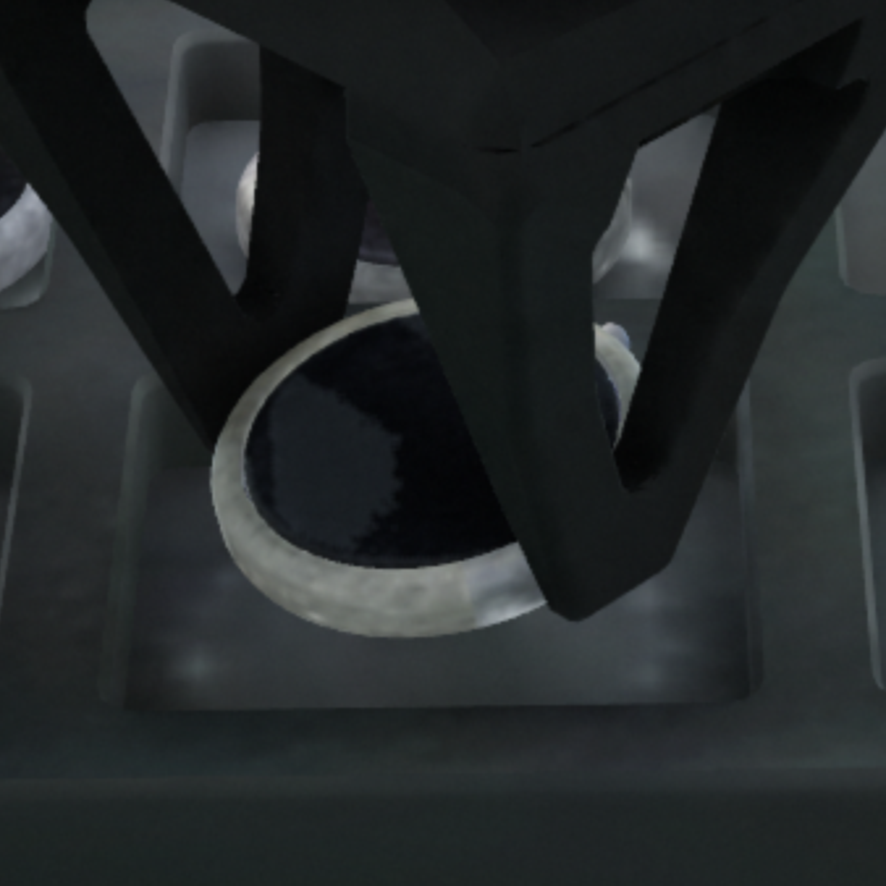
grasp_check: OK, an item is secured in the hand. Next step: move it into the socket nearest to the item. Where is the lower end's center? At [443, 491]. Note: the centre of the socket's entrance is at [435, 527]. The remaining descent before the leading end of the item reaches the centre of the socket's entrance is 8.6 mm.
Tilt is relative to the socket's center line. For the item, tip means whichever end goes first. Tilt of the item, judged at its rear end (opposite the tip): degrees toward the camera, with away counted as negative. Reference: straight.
8.6°

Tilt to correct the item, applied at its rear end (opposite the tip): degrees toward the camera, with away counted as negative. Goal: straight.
-8.6°

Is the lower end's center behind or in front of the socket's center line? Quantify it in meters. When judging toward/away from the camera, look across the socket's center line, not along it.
0.0062 m in front

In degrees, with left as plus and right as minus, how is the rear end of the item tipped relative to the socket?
+8.6°

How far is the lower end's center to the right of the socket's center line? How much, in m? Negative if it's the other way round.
0.0010

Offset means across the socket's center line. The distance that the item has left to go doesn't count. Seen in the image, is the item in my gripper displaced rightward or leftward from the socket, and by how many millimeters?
Rightward, 1.0 mm

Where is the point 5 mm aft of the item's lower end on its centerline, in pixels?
[435, 455]

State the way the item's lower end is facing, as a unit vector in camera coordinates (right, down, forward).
[0.16, 0.73, 0.67]

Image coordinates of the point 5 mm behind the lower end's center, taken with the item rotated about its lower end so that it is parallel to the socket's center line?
[442, 450]

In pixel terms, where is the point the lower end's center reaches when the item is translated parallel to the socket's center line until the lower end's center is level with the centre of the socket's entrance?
[446, 561]
